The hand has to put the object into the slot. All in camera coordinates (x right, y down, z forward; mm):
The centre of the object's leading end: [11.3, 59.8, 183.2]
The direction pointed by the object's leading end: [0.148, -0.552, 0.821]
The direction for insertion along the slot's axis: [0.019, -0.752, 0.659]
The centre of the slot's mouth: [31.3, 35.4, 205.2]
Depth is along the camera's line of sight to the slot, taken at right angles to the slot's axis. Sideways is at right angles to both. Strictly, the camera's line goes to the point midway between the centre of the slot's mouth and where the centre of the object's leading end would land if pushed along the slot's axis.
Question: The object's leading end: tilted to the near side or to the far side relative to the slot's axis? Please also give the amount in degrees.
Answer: far side, 16 deg
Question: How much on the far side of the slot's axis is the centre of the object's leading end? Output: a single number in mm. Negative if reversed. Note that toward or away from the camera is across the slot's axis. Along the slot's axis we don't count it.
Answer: -2.6
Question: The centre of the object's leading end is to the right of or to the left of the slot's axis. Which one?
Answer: left
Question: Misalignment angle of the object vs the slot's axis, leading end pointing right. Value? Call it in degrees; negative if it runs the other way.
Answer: 6
